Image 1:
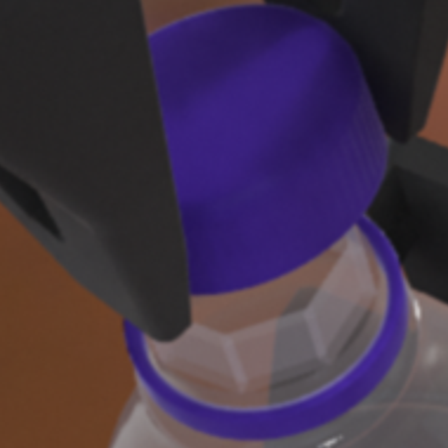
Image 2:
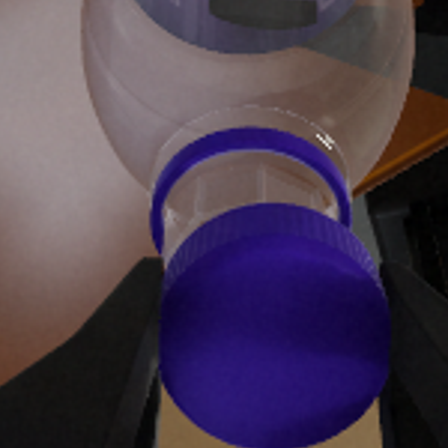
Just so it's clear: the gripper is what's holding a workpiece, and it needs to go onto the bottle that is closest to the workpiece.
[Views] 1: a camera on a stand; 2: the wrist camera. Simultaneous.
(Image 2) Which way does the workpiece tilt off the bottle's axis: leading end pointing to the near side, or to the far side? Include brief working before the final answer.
If it were straight, the workpiece would be seen about 42° from end-on
It's seen about 31° from end-on
Its rear end leans 42 - 31 = 11° to the near side, so its leading end points to the far side
=> Far side
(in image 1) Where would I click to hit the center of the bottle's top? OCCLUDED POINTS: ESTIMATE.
(241, 244)
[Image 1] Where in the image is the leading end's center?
(244, 187)
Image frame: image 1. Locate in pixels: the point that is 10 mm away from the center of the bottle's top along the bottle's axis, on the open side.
(218, 181)
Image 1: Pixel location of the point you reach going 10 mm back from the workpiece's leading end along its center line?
(208, 112)
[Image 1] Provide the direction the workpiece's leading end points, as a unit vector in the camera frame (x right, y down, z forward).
[0.25, 0.63, 0.73]
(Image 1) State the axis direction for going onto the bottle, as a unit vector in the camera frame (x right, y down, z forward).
[0.11, 0.53, 0.84]
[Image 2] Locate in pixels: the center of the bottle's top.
(251, 270)
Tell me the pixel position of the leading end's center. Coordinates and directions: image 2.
(271, 304)
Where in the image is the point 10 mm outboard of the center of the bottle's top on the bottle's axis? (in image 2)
(252, 322)
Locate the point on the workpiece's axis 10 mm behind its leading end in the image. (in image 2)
(274, 346)
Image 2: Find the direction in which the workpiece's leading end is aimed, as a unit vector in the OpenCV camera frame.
[0.00, -0.25, 0.97]
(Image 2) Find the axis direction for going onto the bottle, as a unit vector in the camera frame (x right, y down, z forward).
[0.01, -0.44, 0.90]
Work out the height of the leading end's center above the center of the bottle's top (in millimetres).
6.6
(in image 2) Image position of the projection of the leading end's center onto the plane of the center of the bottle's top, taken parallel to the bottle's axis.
(269, 270)
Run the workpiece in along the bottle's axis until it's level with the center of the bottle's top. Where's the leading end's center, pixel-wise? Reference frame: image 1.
(258, 228)
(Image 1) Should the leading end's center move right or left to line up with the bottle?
Left
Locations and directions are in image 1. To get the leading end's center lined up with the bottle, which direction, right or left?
Left
